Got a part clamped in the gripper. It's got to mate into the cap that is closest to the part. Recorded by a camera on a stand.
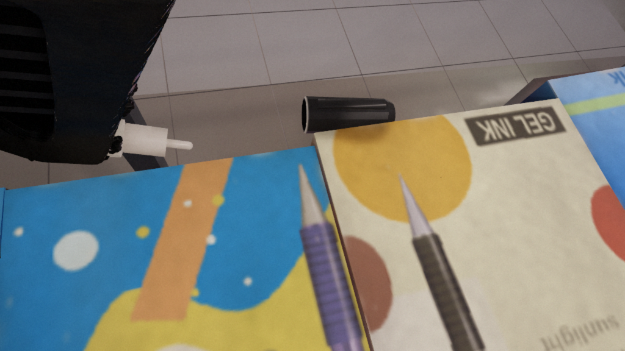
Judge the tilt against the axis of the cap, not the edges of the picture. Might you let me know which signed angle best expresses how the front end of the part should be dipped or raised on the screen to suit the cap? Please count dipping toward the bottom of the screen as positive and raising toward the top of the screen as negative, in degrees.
-8°
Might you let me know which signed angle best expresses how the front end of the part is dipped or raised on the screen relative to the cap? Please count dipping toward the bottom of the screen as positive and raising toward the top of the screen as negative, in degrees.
+8°
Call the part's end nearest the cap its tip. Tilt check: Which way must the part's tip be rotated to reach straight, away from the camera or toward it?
The tip must be rotated 12° toward the camera.
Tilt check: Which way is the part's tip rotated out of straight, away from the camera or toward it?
The tip is rotated 12° away from the camera.
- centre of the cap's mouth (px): x=304, y=114
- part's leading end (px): x=192, y=146
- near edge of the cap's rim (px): x=306, y=114
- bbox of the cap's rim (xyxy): [301, 98, 306, 130]
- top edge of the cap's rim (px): x=304, y=98
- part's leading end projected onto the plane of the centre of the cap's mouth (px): x=304, y=145
